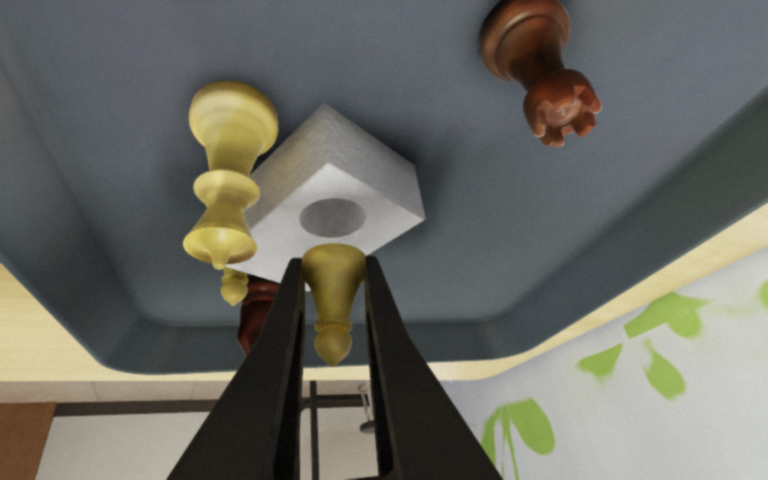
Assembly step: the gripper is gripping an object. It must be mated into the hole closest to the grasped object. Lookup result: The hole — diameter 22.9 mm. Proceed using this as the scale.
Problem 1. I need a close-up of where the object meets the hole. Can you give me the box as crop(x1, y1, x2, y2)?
crop(200, 90, 510, 400)
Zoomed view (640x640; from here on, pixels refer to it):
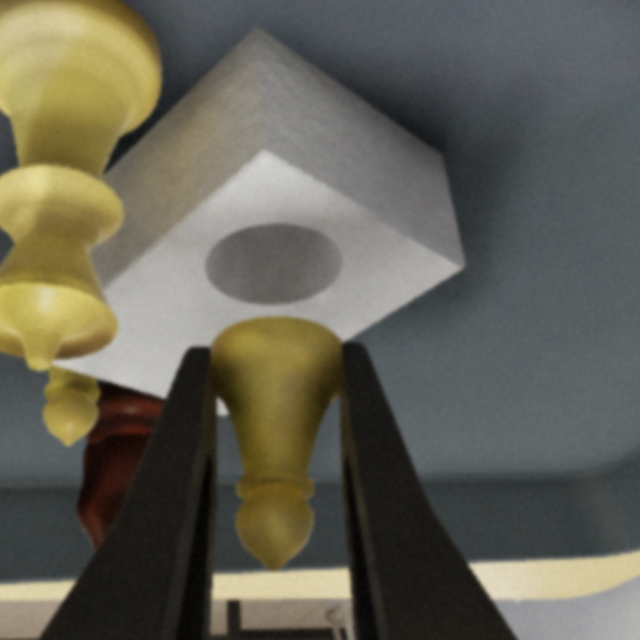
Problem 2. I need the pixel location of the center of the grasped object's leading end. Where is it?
[278, 351]
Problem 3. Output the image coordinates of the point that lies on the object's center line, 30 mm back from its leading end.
[274, 539]
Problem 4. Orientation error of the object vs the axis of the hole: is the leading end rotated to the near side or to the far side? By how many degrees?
Far side, 0.7°
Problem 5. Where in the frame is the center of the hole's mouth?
[274, 266]
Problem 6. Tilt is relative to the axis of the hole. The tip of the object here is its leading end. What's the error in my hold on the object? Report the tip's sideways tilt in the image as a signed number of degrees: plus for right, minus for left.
4.1°
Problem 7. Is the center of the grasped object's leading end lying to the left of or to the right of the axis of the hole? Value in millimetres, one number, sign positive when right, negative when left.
-0.3
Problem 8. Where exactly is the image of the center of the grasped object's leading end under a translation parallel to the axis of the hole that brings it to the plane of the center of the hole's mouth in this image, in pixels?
[272, 266]
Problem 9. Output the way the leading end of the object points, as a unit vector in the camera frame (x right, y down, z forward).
[-0.05, -0.83, 0.56]
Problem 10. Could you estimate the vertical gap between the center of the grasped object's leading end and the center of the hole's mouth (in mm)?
16.6 mm
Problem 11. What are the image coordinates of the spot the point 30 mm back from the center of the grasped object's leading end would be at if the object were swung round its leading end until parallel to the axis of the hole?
[290, 539]
